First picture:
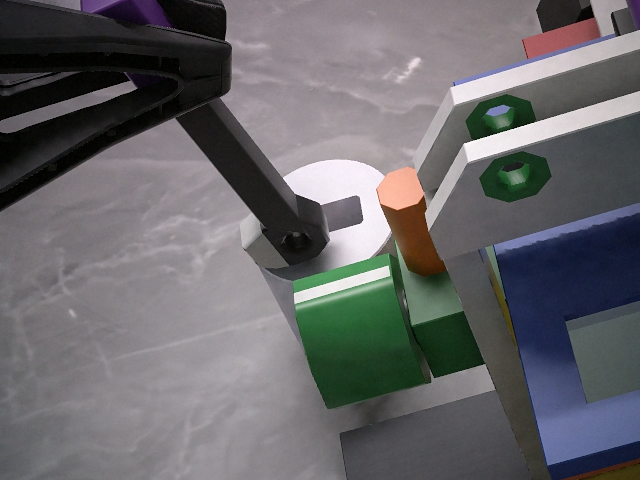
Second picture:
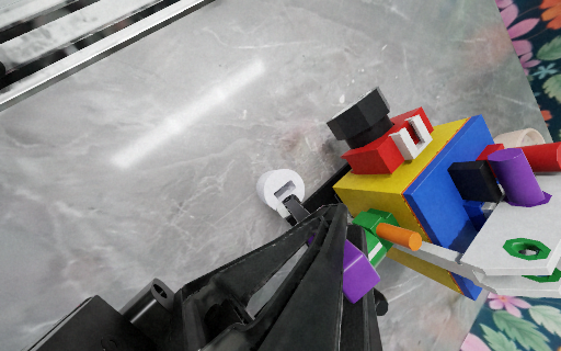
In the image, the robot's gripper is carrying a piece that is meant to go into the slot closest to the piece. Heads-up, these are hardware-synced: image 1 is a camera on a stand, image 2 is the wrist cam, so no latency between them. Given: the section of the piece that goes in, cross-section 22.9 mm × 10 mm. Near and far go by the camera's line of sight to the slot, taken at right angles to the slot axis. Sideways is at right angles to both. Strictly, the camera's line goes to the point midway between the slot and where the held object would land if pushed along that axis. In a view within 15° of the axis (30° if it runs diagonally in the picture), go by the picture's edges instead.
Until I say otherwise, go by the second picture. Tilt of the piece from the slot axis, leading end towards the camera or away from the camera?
away
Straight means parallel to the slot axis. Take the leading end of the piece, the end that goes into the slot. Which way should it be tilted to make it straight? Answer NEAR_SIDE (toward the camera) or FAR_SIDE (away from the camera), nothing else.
NEAR_SIDE
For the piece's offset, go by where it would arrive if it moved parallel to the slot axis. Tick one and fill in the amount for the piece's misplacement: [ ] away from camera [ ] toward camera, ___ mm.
Away from camera, 5 mm
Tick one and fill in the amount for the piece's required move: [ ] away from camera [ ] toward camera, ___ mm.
Toward camera, 5 mm
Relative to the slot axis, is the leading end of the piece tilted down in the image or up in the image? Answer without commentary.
up
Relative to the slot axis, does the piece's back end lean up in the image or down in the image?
down
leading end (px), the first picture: (301, 250)
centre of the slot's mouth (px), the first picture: (321, 219)
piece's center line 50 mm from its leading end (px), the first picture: (218, 146)
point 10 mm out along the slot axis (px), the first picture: (311, 198)
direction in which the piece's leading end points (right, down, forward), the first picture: [0.43, 0.54, 0.72]
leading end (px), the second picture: (286, 202)
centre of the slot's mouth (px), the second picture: (285, 190)
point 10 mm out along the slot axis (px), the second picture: (288, 191)
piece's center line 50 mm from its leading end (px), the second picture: (301, 220)
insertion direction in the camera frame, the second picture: [-0.29, 0.01, 0.96]
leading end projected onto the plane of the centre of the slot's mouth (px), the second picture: (286, 202)
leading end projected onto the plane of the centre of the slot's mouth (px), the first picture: (303, 253)
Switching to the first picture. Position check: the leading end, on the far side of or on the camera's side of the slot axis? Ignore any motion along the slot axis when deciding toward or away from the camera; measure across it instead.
camera's side
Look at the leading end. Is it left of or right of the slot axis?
left
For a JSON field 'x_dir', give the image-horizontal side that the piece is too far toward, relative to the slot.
left
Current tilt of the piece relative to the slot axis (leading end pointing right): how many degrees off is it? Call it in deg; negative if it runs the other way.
+9
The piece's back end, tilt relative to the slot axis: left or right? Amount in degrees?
left, 9°
